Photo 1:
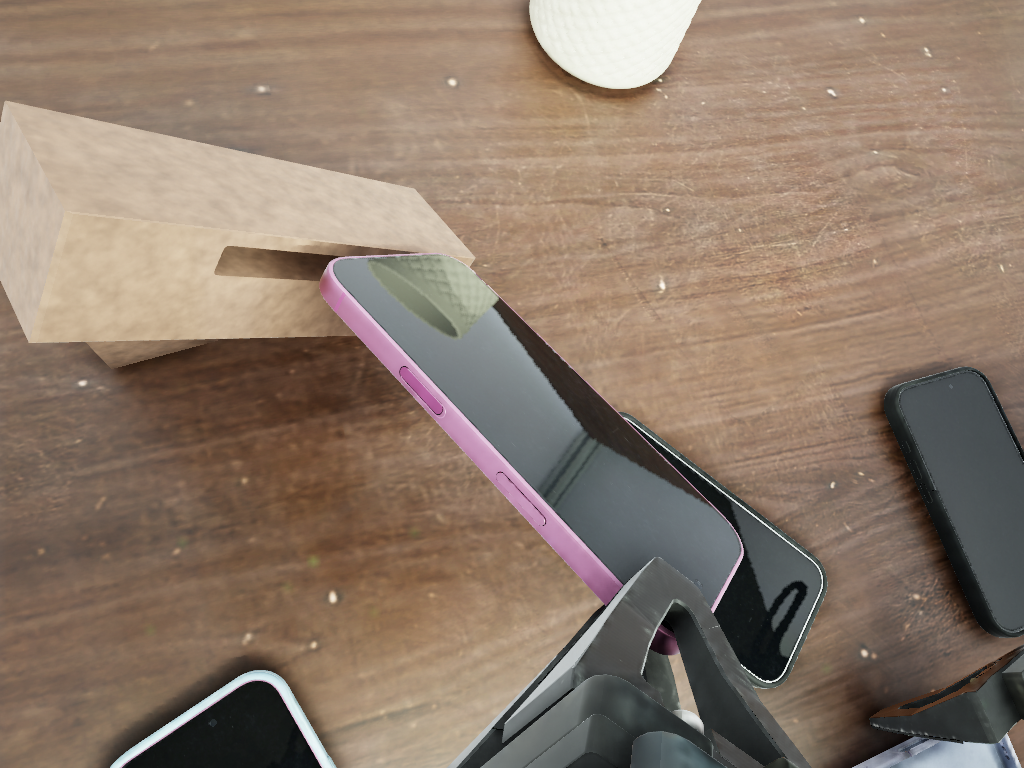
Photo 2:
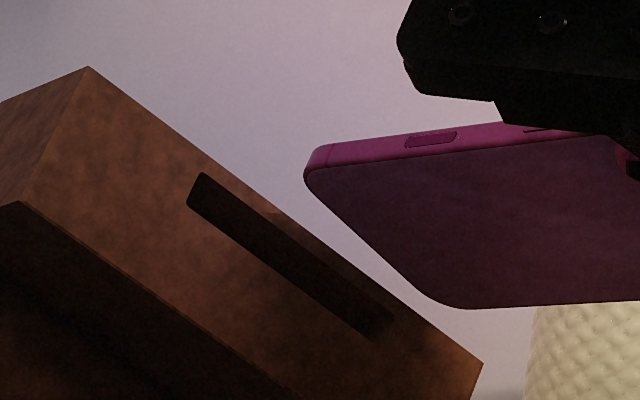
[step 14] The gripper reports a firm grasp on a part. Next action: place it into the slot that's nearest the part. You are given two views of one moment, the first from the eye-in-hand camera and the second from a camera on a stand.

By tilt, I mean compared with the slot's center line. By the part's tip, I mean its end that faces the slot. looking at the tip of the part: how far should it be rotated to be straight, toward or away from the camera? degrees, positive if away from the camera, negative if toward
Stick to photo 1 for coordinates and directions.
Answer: +7°
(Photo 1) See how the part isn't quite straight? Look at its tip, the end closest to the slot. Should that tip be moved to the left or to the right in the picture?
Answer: Right
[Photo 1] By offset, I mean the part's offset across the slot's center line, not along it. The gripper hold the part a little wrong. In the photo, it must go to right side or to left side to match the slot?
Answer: Left side
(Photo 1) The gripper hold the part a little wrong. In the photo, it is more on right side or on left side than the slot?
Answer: Right side
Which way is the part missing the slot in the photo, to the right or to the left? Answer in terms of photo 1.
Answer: It's missing it to the right.
